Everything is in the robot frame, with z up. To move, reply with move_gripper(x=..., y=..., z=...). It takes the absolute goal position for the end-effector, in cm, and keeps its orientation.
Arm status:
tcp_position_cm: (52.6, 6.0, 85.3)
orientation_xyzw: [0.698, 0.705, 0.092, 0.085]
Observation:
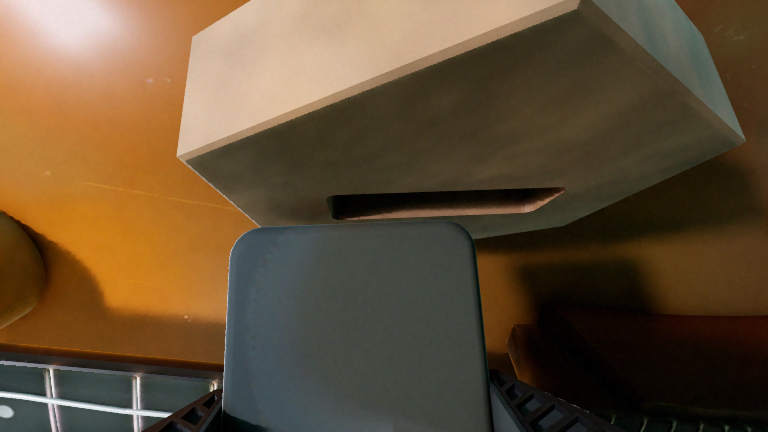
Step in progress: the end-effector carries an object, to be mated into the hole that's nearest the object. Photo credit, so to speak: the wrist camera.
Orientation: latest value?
[0.698, 0.705, 0.092, 0.085]
